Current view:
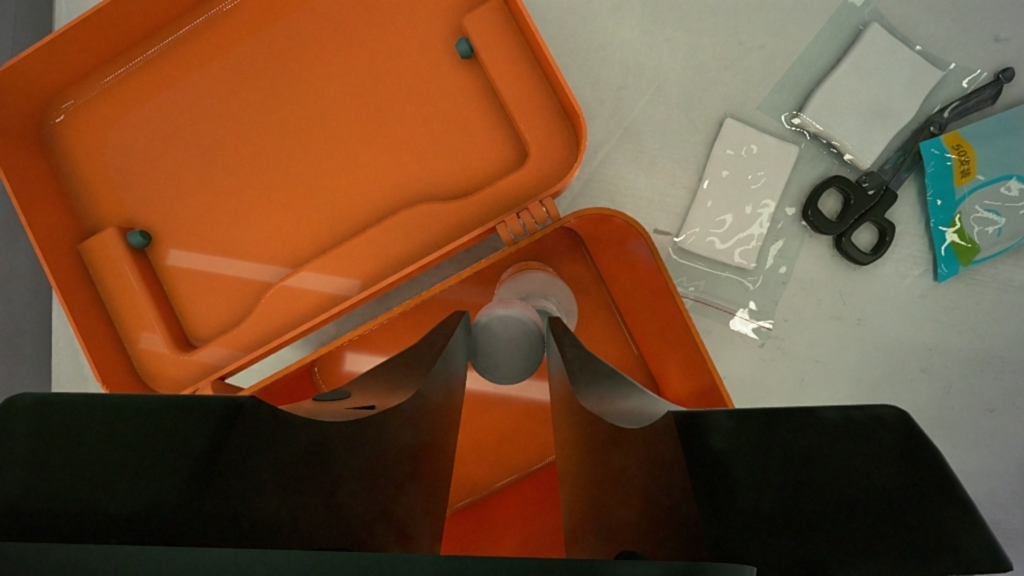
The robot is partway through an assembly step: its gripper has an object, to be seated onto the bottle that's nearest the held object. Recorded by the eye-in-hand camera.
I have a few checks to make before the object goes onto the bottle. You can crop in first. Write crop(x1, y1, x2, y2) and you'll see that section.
crop(420, 210, 600, 390)
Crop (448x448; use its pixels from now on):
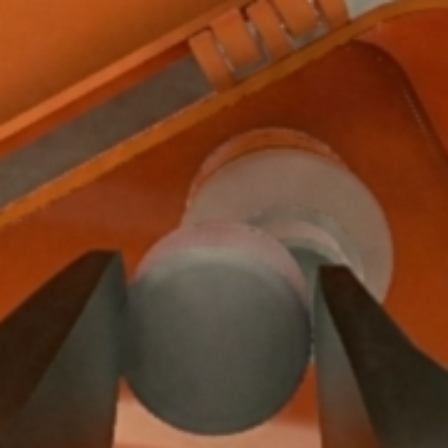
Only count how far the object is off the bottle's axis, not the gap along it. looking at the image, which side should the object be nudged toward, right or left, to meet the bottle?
right
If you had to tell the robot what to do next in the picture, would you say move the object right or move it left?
I'd say move it right.
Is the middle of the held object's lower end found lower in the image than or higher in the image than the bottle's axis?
Higher
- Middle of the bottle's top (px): (294, 302)
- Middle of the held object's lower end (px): (218, 308)
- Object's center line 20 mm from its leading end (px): (212, 344)
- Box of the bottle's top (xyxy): [228, 237, 359, 366]
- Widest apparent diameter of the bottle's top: 133 px
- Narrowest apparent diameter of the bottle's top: 127 px
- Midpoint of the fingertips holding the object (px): (213, 242)
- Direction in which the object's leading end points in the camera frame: [0.03, -0.13, 0.99]
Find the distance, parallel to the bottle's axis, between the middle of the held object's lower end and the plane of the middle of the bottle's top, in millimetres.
Hard to tell when looking along the axis: about 7 to 26 mm. A look from the side would settle it.
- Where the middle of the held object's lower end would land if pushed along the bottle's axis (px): (219, 281)
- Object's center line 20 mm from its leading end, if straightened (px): (216, 345)
